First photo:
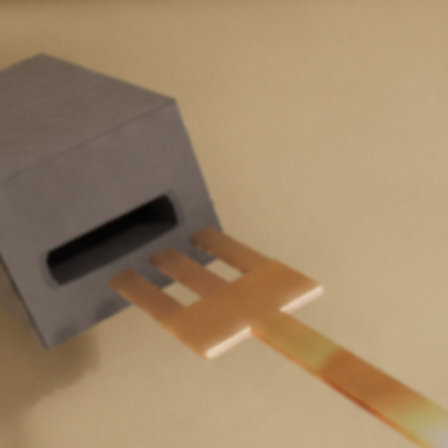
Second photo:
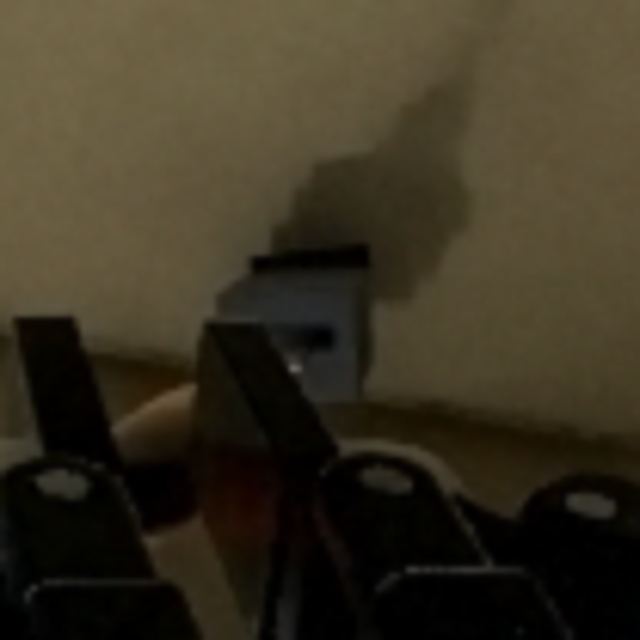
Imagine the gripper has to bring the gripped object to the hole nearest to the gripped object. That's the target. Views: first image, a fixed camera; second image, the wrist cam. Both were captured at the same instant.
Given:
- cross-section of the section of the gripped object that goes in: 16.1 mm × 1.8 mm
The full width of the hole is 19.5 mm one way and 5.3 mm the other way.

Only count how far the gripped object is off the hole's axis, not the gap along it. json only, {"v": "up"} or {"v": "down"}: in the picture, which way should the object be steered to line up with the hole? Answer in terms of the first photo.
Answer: {"v": "down"}
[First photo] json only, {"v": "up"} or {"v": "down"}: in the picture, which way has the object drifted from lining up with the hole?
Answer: {"v": "up"}
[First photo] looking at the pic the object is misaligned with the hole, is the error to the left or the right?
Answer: to the right
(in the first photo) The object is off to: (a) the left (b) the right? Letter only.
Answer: b
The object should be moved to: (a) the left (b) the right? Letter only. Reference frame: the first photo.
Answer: a
